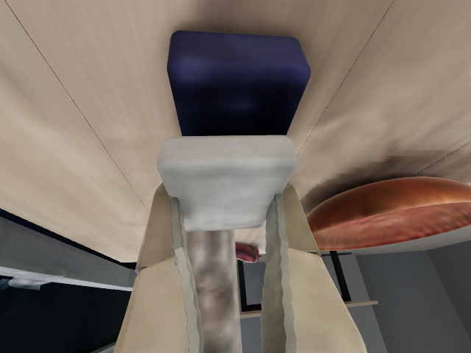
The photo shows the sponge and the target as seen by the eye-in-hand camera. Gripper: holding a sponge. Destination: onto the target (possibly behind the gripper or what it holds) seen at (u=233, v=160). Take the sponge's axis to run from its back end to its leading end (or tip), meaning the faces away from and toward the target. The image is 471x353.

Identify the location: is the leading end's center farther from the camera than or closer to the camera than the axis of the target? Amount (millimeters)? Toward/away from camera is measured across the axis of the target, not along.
Farther, 4.7 mm
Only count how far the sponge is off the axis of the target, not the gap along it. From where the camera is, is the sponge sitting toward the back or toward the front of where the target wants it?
back
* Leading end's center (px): x=226, y=179
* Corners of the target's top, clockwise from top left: x=165, y=65, x=315, y=66, x=260, y=198, x=197, y=202
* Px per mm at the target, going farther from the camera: 0.8
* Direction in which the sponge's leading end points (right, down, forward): [-0.08, -0.86, 0.50]
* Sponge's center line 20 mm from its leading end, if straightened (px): x=228, y=208
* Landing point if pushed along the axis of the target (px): x=225, y=164
